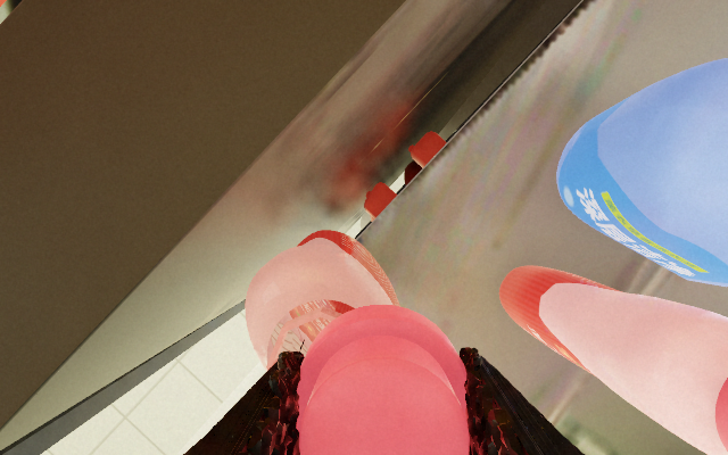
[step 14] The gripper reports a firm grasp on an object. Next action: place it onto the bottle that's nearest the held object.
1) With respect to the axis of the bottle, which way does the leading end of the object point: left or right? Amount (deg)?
1 degree right
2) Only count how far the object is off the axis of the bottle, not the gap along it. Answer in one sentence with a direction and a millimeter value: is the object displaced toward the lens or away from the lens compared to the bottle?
It is displaced 6.0 mm toward the lens.
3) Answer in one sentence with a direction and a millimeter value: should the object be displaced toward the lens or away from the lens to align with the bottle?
It should be displaced 6.0 mm away from the lens.
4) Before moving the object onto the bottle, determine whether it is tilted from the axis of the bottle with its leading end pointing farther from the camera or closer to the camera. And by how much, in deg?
1 degree farther
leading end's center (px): (381, 386)
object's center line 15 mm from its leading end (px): (382, 414)
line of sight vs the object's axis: 19 degrees
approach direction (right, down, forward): [0.01, -0.01, 1.00]
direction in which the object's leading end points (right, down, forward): [0.03, 0.01, 1.00]
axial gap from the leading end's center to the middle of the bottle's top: 0.0260 m
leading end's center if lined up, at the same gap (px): (308, 404)
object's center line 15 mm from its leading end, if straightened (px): (384, 416)
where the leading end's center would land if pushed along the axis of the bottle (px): (378, 352)
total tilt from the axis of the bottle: 2 degrees
